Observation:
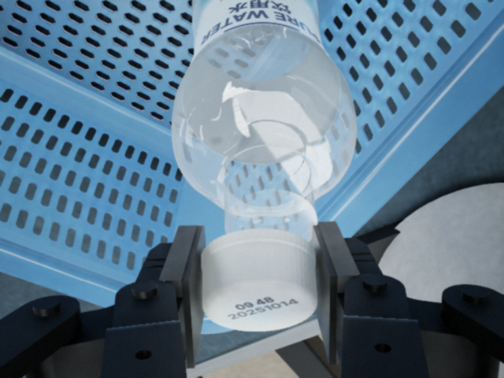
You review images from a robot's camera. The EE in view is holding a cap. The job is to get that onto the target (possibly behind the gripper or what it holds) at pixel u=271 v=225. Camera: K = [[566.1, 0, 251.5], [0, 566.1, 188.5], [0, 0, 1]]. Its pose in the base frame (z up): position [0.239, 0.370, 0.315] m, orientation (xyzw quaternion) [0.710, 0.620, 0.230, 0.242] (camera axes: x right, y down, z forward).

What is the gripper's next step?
Tilt the cap's rear end 15 degrees towards the camera, pivoting on its leading end. Move the cap 4.0 mm right and 6.4 mm towards the camera. Then slide it straight on.

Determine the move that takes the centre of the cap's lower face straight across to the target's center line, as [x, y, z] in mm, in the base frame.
[-6.1, 4.4, 0.0]

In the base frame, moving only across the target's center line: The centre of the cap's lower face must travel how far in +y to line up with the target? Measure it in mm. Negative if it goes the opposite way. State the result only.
4.4

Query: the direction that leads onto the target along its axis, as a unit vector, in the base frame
[0.00, 0.00, -1.00]
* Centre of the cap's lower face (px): [258, 258]
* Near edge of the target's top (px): [269, 188]
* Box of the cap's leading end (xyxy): [200, 227, 315, 284]
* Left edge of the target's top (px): [224, 228]
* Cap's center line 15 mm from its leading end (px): [260, 311]
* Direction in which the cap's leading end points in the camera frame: [-0.03, -0.81, 0.59]
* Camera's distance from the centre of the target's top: 15.1 cm
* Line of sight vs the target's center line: 43 degrees
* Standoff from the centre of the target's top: 5.7 mm
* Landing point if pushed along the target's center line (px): [257, 243]
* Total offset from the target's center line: 7.5 mm
